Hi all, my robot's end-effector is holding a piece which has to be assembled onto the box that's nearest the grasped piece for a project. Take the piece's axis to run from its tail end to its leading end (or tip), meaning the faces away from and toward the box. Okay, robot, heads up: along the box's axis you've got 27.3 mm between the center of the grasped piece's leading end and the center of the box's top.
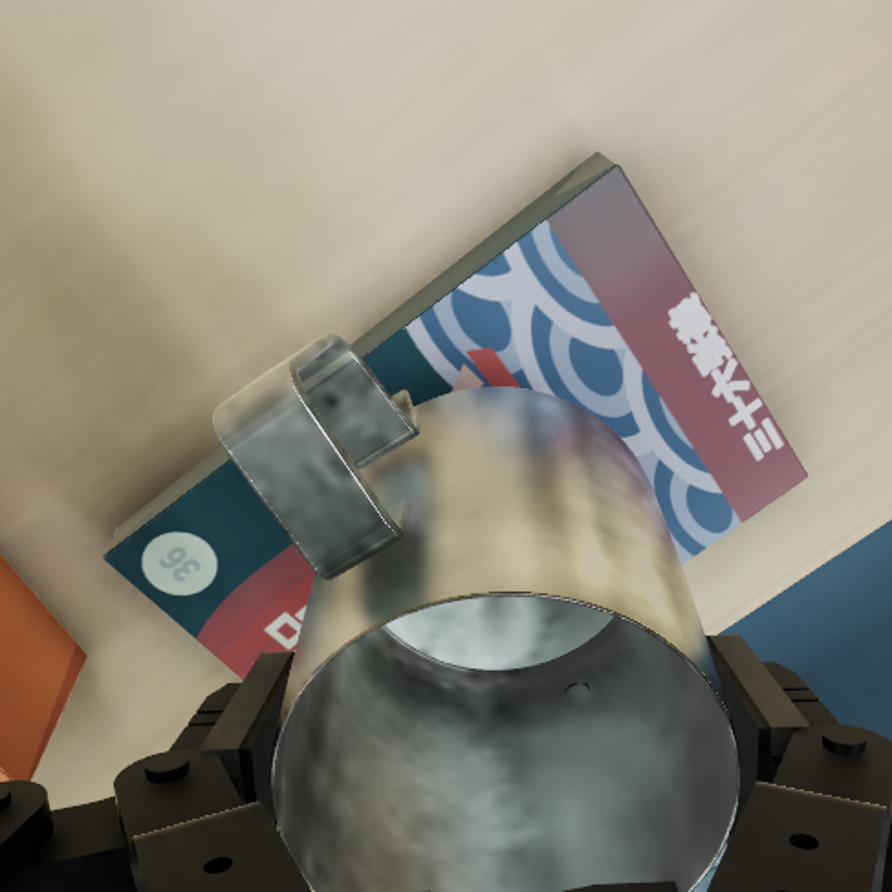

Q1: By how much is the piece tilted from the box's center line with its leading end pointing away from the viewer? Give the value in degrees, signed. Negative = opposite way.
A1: 6
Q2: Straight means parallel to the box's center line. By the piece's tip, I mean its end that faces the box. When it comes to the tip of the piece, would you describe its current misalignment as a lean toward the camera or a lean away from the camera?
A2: Away
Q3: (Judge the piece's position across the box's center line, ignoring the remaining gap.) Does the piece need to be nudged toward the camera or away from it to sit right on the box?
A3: Away from it
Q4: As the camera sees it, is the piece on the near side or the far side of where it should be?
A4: the near side
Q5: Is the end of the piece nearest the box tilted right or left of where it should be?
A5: right
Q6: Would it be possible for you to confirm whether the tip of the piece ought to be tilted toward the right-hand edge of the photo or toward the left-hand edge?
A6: It ought to be tilted toward the left-hand edge.
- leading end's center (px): (496, 541)
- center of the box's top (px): (476, 515)
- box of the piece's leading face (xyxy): [335, 385, 656, 677]
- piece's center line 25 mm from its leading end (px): (498, 598)
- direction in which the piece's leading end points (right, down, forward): [-0.02, -0.42, 0.91]
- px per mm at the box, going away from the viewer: 3.7
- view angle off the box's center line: 27°
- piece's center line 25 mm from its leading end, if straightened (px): (521, 601)
